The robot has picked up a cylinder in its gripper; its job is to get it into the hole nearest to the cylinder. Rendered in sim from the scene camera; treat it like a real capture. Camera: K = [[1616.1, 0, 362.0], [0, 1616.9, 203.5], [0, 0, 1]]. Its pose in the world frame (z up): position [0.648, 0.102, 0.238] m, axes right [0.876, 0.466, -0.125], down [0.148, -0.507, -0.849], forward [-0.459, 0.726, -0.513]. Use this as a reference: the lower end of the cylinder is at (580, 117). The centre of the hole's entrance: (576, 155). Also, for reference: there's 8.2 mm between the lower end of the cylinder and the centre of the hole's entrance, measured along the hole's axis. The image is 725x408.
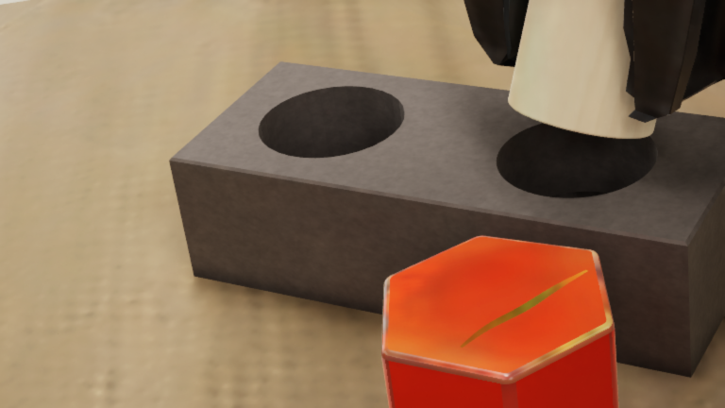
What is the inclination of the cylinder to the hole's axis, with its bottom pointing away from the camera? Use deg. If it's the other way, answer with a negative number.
-16
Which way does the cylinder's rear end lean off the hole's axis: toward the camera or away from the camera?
away
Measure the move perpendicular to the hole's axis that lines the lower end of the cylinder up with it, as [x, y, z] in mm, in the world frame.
[-0.7, -1.6, 0.0]
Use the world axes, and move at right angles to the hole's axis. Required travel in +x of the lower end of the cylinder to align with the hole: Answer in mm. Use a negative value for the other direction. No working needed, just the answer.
-0.7
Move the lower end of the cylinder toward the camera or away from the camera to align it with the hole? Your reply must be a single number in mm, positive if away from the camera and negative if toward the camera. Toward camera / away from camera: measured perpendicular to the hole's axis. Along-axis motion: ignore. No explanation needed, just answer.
-1.2
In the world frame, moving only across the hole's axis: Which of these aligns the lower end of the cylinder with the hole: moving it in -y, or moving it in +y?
-y
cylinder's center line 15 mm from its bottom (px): (596, 43)
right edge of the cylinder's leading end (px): (653, 131)
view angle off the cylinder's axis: 78°
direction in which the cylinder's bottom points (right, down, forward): [-0.18, 0.94, 0.29]
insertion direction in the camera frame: [0.12, 0.85, 0.51]
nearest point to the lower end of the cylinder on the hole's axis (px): (573, 120)
